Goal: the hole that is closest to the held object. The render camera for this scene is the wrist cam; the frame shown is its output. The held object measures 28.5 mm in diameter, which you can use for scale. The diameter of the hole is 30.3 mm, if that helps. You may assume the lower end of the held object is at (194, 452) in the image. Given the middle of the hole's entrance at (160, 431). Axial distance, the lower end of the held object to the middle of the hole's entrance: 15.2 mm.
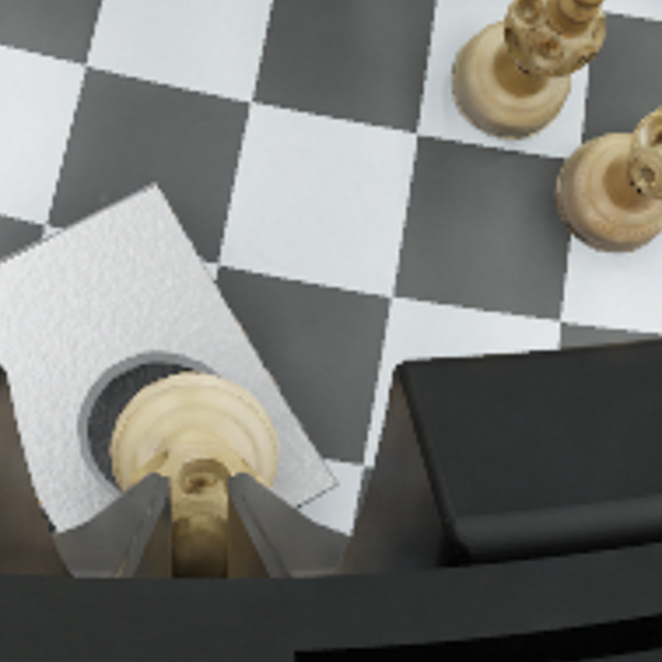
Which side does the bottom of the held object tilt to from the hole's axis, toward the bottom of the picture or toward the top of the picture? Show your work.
Bottom at (194, 452)
50 mm back along its center line: (198, 526)
If it were straight, that would be at (200, 451)
The difference has a component of 75.2 px toward the bottom of the picture
At about 7.13 px/mm, that's 75.2 / 7.13 = 10.5 mm
Its rear end leans asin(10.5 / 50) = 12° that way, so its bottom points toward the top of the picture
Final answer: Up

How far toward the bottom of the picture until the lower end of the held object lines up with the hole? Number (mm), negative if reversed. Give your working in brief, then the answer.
Bottom at (194, 452), hole at (160, 431)
Gap along the axis ≈ 15.2 mm
Pushed straight in, it lands at (193, 452)
Its miss has a component of 19.5 px toward the bottom of the picture
Scale that way ≈ 5.24 px/mm
Offset = 19.5 / 5.24 = 3.7 mm
Final answer: -3.7

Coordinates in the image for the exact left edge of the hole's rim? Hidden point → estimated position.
(75, 427)

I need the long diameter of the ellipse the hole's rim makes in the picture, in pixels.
167

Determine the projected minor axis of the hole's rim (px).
159

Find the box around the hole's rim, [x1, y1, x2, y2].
[77, 351, 243, 511]

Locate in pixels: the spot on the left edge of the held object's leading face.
(109, 448)

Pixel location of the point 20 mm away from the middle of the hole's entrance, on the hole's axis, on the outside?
(159, 429)

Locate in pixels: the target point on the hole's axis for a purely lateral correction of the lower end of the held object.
(159, 430)
